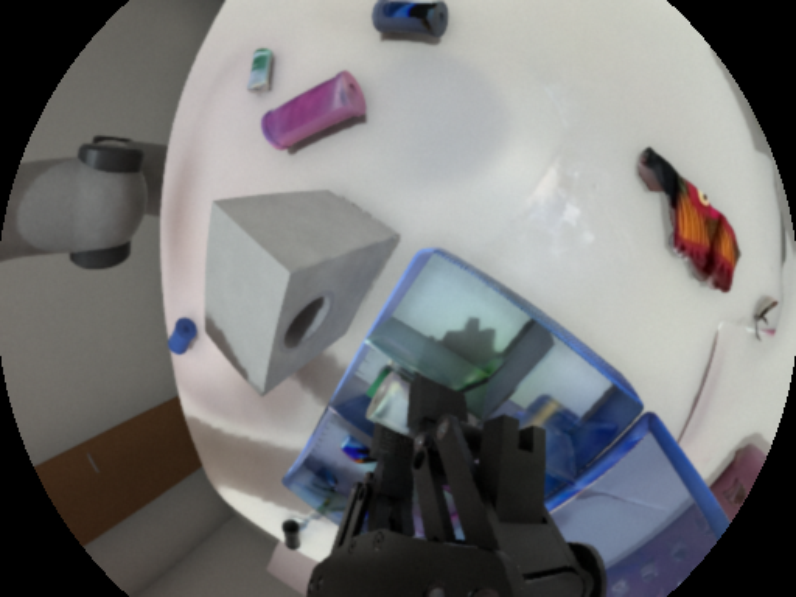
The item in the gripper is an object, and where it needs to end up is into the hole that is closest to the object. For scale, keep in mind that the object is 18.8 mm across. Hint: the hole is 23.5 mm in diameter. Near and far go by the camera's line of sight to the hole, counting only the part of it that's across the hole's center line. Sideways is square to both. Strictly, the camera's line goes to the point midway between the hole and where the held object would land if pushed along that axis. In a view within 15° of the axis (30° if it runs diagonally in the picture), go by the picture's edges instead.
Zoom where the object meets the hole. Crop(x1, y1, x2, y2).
crop(260, 270, 440, 450)
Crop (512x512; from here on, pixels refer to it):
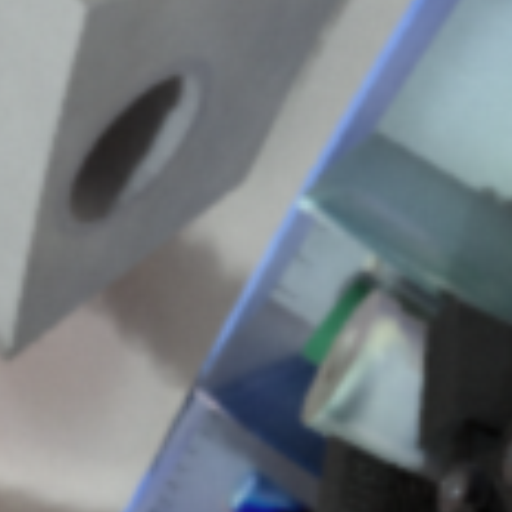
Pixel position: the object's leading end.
(339, 356)
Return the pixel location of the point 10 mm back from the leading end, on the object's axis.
(408, 393)
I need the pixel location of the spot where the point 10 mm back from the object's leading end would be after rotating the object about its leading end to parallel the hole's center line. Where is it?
(403, 406)
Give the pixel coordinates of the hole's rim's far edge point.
(158, 171)
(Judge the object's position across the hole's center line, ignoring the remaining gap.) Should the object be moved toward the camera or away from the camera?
toward the camera
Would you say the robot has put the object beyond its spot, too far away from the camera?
Yes
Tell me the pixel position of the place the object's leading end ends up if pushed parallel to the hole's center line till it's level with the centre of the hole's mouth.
(131, 178)
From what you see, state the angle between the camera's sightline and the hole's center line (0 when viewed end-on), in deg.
69°
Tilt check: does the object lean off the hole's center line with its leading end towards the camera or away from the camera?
Towards
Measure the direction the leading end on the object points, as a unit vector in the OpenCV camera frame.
[-0.85, -0.52, -0.06]
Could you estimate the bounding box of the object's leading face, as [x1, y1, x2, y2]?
[301, 289, 379, 423]
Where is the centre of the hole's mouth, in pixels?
(137, 150)
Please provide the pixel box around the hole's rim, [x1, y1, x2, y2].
[68, 73, 201, 223]
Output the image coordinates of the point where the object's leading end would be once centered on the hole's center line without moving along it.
(356, 335)
